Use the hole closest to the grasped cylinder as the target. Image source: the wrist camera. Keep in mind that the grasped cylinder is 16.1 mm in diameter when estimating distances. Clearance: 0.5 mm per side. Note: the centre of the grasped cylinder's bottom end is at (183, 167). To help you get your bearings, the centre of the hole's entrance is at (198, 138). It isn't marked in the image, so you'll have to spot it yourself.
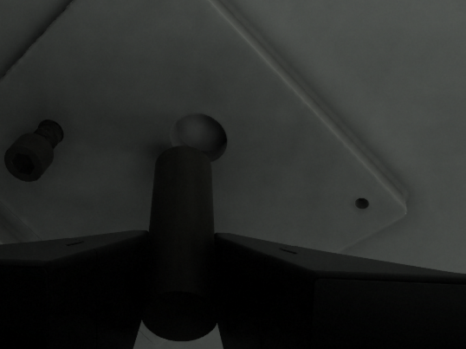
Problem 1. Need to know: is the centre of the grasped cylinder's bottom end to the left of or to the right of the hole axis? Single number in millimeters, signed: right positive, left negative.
-1
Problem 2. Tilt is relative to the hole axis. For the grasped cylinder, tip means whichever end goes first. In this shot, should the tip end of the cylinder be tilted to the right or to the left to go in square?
It should be tilted to the right.
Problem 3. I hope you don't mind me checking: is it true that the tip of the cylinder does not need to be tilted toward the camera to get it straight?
Yes
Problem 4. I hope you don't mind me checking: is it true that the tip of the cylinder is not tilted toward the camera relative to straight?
No
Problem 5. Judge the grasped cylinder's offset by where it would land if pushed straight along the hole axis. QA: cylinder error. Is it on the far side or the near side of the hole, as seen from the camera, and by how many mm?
Far side, 3 mm
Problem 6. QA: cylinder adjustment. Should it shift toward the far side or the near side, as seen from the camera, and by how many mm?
Near side, 3 mm
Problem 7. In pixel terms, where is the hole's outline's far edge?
(189, 160)
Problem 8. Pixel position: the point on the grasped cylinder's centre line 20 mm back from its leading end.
(181, 217)
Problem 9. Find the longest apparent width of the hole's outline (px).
57
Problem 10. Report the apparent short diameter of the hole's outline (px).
48
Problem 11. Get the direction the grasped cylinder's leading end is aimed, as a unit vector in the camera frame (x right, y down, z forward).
[0.06, -0.51, 0.86]
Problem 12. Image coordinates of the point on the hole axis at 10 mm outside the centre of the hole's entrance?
(191, 156)
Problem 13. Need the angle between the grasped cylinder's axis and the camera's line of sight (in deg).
39
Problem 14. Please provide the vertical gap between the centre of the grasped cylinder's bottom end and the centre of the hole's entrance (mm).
12
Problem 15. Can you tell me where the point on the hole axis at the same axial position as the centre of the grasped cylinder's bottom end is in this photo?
(189, 160)
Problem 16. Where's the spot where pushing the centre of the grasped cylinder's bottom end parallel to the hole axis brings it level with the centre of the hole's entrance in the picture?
(192, 145)
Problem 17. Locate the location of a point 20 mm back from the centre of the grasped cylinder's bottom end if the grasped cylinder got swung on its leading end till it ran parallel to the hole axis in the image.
(165, 210)
